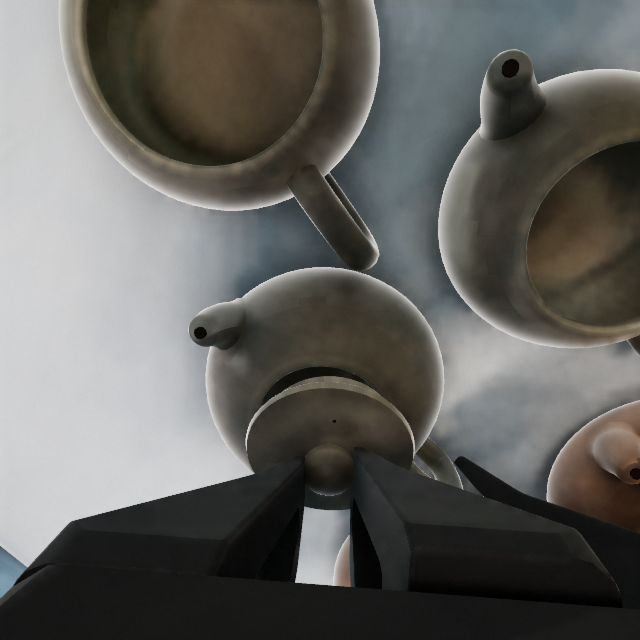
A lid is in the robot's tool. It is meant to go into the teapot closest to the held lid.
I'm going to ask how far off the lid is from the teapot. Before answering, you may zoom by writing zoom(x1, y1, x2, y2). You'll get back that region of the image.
zoom(200, 270, 480, 550)
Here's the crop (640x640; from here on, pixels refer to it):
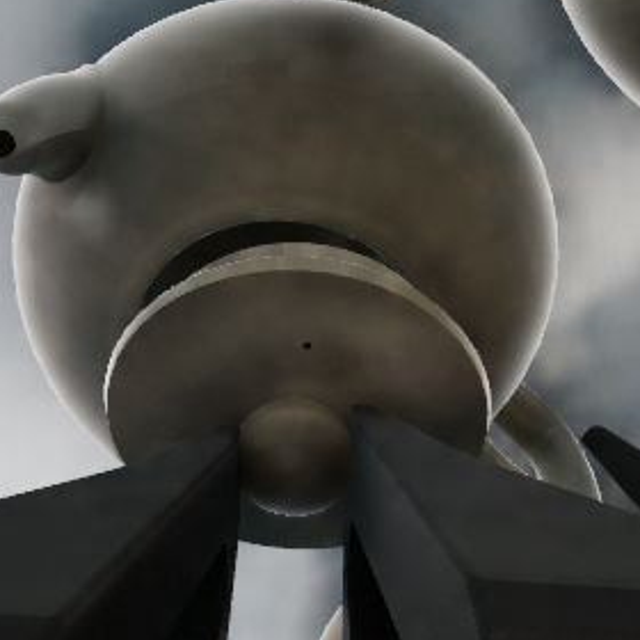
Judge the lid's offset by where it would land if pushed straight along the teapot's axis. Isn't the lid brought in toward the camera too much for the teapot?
Yes
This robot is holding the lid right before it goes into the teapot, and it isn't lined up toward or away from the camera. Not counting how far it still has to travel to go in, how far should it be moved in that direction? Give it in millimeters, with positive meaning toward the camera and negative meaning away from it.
-6 mm
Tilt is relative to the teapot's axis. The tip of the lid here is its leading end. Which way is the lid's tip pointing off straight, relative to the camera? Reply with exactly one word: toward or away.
toward
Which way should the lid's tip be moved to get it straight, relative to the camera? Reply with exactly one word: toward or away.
away
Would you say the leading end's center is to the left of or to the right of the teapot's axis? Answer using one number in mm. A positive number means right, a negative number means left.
2
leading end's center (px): x=298, y=358
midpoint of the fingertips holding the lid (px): x=293, y=469
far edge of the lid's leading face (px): x=292, y=462
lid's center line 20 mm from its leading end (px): x=292, y=487
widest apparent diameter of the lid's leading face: 294 px
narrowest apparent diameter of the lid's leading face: 222 px
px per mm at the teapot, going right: 7.5
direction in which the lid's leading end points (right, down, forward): [0.05, -0.49, 0.87]
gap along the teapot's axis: 8 mm
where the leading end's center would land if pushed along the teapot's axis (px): x=299, y=320
